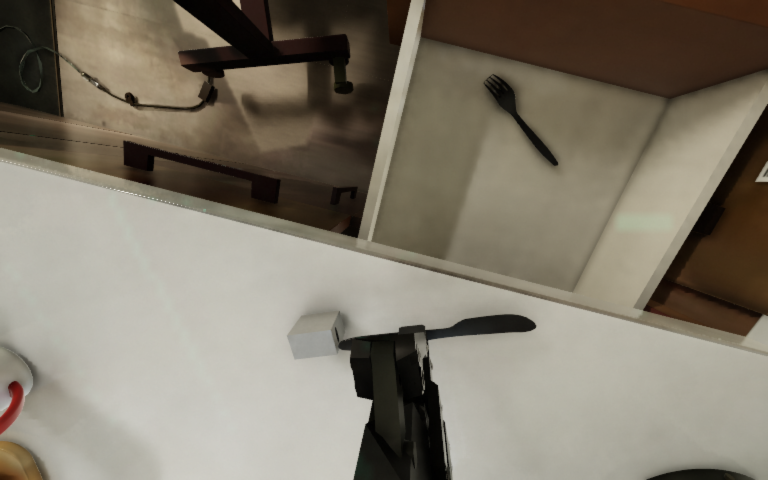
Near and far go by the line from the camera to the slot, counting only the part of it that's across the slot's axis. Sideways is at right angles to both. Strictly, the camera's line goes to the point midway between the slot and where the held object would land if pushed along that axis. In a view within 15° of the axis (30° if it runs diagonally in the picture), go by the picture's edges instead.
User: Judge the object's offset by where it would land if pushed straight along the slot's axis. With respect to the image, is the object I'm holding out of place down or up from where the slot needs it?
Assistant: down

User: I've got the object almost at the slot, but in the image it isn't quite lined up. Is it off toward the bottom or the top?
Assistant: bottom
